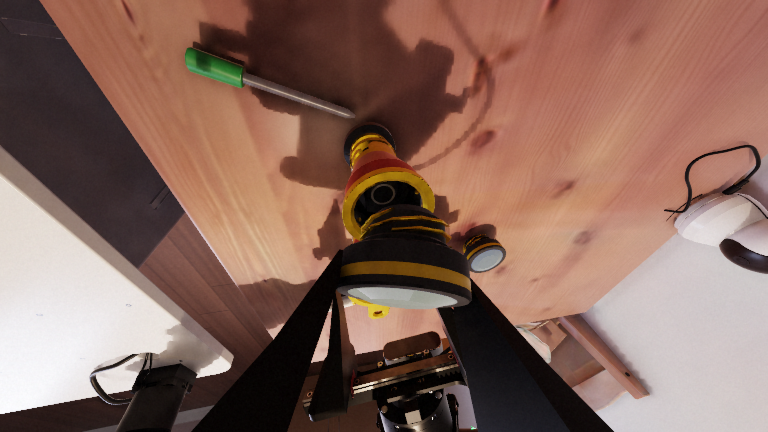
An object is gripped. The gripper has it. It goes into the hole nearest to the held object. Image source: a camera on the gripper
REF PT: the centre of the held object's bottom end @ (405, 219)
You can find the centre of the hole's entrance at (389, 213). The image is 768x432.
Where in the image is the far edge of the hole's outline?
(399, 238)
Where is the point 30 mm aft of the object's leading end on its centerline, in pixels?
(401, 285)
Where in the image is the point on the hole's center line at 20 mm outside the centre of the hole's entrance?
(397, 237)
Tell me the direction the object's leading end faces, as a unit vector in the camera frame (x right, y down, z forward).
[0.10, -0.88, 0.46]
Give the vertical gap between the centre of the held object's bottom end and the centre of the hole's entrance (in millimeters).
21.8 mm
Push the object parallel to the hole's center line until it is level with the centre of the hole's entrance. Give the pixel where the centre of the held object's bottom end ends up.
(395, 193)
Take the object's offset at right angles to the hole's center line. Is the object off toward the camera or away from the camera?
toward the camera
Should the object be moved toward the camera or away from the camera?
away from the camera
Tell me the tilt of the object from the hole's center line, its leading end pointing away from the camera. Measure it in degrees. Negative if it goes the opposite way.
-18.9
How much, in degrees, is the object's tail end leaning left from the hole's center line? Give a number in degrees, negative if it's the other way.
20.8
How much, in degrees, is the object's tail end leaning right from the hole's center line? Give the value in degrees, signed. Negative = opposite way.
-20.8
